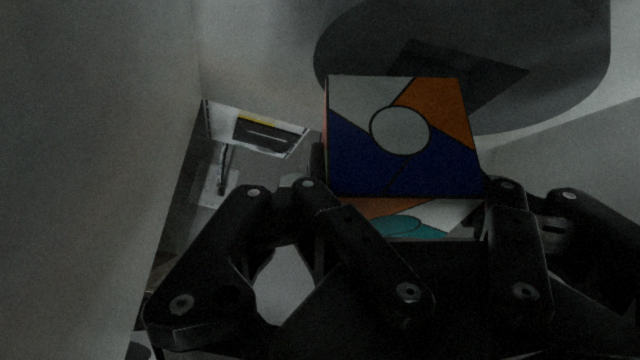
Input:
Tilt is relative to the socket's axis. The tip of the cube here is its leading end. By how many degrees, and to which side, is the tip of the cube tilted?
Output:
13.0° to the left

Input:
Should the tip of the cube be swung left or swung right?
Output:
It should be swung right.

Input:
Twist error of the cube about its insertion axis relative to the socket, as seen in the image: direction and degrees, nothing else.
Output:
counterclockwise 7.5°

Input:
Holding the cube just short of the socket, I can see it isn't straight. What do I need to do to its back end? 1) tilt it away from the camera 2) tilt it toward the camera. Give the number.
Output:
1

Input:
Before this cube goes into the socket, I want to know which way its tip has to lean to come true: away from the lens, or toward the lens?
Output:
Toward the lens

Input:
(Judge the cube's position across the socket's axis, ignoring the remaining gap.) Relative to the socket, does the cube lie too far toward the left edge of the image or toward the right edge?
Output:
It lies too far toward the left edge.

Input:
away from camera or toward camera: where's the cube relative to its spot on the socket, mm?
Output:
toward camera, 10 mm
